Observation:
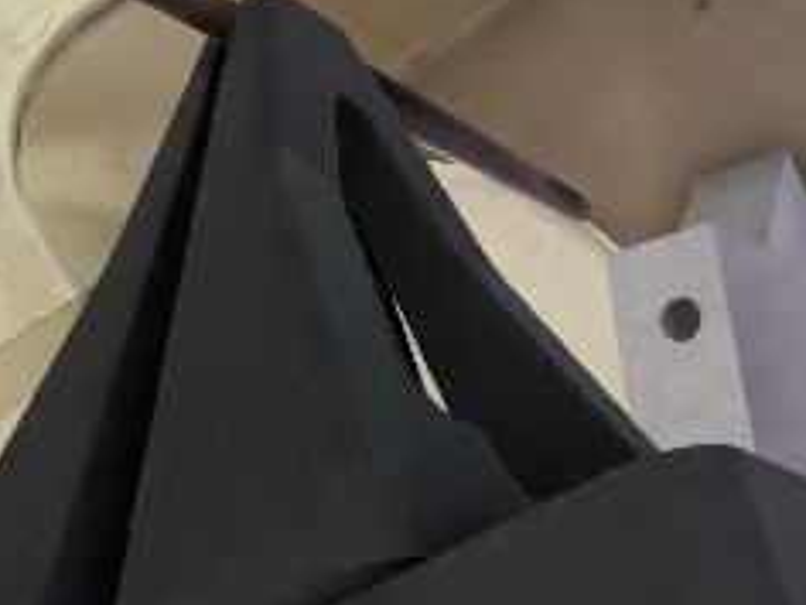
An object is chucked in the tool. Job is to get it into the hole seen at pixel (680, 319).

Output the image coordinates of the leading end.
[584, 211]

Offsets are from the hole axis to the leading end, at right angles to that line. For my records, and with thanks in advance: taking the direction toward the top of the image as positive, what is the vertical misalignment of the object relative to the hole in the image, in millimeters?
+9.3 mm

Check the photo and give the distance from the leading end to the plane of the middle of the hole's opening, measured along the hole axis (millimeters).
16.1

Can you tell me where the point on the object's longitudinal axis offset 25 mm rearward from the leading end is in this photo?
[499, 167]

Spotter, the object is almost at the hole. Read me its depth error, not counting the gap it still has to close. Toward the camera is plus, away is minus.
-13.7 mm

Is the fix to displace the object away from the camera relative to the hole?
No

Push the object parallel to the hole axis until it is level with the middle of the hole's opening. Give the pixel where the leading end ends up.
[633, 234]

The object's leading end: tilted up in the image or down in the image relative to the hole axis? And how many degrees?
1° down

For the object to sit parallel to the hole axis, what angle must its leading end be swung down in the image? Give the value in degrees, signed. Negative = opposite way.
-1

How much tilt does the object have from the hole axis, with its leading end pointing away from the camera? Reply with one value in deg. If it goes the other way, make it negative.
+1
